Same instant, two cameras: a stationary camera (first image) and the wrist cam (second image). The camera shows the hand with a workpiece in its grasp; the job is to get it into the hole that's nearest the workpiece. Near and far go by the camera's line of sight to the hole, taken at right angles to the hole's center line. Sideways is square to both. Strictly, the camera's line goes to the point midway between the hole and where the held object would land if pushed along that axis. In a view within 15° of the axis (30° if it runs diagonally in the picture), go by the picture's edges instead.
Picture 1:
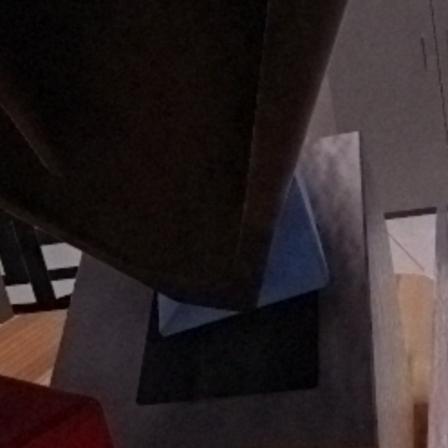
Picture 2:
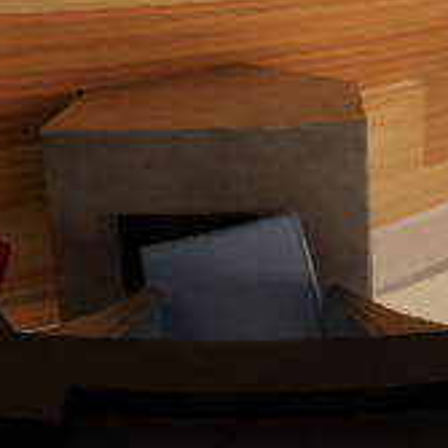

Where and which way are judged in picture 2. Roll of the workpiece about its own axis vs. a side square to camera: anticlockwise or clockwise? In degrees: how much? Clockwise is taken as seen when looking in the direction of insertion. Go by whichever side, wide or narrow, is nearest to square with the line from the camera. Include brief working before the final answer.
Across its leading end, its midline runs from (162, 310) to (315, 275)
Square to the camera, that would run from (158, 288) to (318, 297)
So it's rolled about 19° anticlockwise
Final answer: 19° anticlockwise
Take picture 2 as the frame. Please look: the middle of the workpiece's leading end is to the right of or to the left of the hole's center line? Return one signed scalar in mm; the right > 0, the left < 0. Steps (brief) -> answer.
Leading end at (238, 294), hole at (180, 283)
Gap along the axis ≈ 3.0 mm
Pushed straight in, it lands at (239, 287)
Its miss has a component of 58.3 px to the right
Scale that way ≈ 5.28 px/mm
Offset = 58.3 / 5.28 = 11.0 mm
Final answer: 11.0
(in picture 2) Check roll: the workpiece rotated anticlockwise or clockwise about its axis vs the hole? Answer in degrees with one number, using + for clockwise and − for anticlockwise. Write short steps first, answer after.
Across its leading end, its midline runs from (162, 310) to (315, 275)
Matched to the hole, that would run from (159, 296) to (318, 289)
So it's rolled about 12° anticlockwise
Final answer: -12
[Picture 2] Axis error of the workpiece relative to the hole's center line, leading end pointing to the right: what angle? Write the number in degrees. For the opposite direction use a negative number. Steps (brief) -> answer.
Leading end at (238, 294)
10 mm back along its center line: (236, 318)
If it were straight, that would be at (233, 317)
The difference has a component of 3.2 px to the right
At about 5.71 px/mm, that's 3.2 / 5.71 = 0.6 mm
Its rear end leans asin(0.6 / 10) = 3° that way, so its leading end points to the left
Final answer: -3
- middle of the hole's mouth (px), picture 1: (232, 309)
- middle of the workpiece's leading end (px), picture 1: (236, 242)
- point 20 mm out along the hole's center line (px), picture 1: (181, 244)
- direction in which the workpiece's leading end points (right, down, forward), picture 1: [0.19, 0.58, 0.79]
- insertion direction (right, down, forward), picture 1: [0.20, 0.54, 0.82]
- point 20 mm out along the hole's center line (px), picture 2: (163, 330)
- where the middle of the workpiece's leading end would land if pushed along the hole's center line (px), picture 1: (242, 251)
